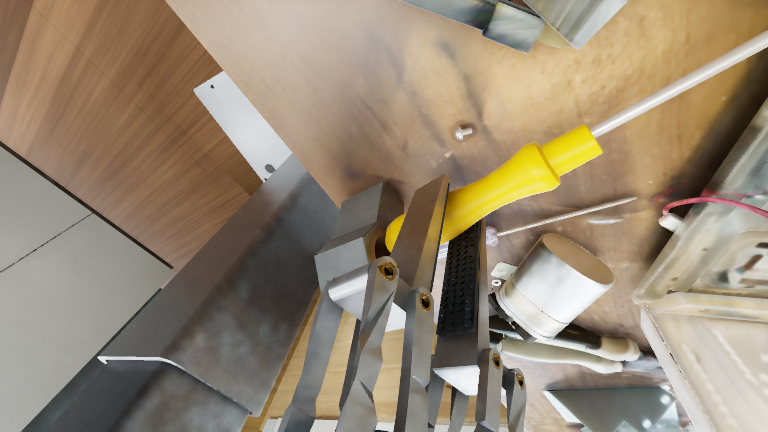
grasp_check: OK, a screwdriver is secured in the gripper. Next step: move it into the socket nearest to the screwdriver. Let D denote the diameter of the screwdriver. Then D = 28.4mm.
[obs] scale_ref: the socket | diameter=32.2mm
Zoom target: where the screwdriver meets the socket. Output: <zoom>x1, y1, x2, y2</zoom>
<zoom>270, 110, 510, 350</zoom>
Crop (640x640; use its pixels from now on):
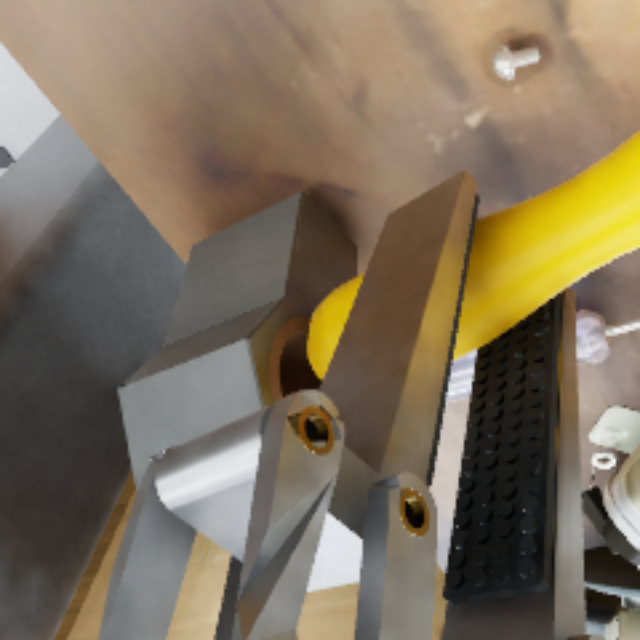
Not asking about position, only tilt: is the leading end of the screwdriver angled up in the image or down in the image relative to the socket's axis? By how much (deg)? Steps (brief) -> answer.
Leading end at [327, 359]
50 mm back along its center line: [490, 270]
If it were straight, that would be at [511, 295]
The difference has a component of 29.5 px up in the image
At about 4.6 px/mm, that's 29.5 / 4.6 = 6.4 mm
Its rear end leans asin(6.4 / 50) = 7° that way, so its leading end points down in the image
Answer: Down, 7 degrees
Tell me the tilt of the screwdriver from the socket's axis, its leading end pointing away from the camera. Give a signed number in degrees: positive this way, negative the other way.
7
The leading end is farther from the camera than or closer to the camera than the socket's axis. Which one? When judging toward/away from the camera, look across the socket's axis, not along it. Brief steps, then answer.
Leading end at [327, 359], socket at [320, 394]
Gap along the axis ≈ 1.3 mm
Pushed straight in, it lands at [323, 361]
Its miss has a component of 12.8 px farther from the camera
Scale that way ≈ 2.09 px/mm
Offset = 12.8 / 2.09 = 6.1 mm
Answer: Farther
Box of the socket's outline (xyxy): [279, 331, 356, 459]
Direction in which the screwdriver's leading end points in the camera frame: [-0.69, 0.44, 0.58]
